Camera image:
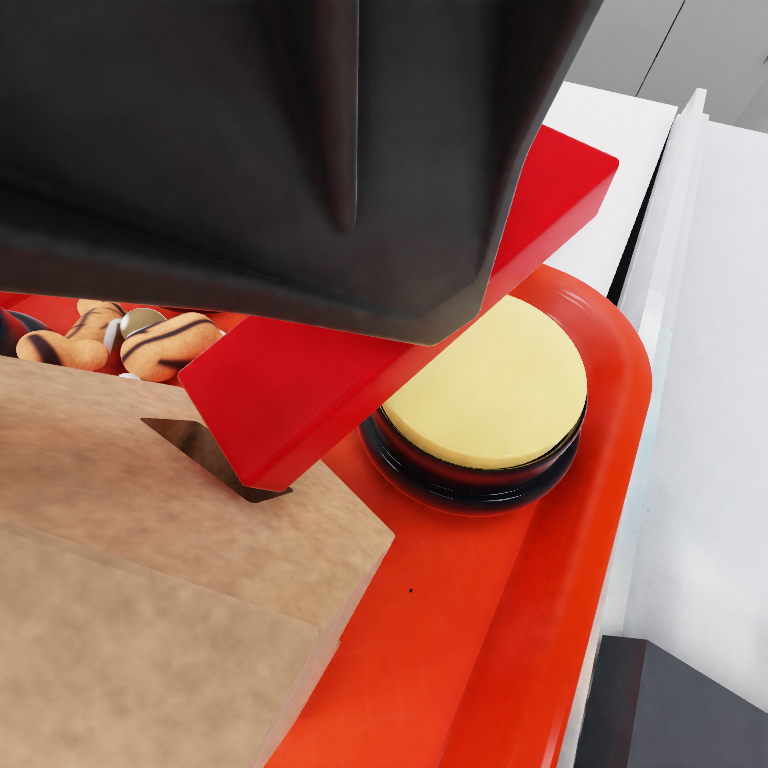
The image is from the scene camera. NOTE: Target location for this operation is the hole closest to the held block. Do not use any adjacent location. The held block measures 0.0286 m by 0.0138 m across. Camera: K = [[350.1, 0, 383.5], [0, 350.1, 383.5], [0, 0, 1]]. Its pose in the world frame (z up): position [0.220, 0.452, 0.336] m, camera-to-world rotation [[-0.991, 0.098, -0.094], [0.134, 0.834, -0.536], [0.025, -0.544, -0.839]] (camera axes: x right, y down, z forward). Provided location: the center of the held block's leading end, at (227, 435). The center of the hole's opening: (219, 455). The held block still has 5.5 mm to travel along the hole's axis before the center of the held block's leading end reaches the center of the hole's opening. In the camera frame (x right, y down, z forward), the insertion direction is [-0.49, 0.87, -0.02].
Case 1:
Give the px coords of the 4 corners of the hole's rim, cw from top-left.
(136, 417), (197, 420), (295, 491), (251, 504)
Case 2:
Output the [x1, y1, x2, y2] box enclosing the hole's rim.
[136, 417, 295, 504]
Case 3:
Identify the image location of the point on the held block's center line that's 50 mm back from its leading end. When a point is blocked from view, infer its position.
(417, 274)
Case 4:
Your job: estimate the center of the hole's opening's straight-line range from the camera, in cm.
8.0 cm
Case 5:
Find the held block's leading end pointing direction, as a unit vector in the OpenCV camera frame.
[-0.75, 0.65, -0.10]
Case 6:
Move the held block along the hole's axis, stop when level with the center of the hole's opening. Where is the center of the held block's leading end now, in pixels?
(213, 460)
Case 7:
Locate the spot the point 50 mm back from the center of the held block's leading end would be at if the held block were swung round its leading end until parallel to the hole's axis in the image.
(352, 211)
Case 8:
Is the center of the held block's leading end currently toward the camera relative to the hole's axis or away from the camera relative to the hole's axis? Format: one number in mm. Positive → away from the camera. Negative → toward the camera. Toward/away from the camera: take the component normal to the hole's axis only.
-3.3
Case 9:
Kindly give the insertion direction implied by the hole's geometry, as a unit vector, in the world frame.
[0.57, 0.67, -0.47]
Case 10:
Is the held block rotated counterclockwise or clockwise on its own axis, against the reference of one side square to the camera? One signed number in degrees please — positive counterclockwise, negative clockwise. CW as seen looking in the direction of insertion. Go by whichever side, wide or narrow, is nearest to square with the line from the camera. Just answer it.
-34
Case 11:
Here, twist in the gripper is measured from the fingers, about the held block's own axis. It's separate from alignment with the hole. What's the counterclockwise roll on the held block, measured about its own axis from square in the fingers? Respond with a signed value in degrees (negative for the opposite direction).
+10
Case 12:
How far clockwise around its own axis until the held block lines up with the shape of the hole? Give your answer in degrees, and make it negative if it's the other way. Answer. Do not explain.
-6
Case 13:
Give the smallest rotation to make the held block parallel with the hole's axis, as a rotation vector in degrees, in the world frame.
[-2, 13, 15]
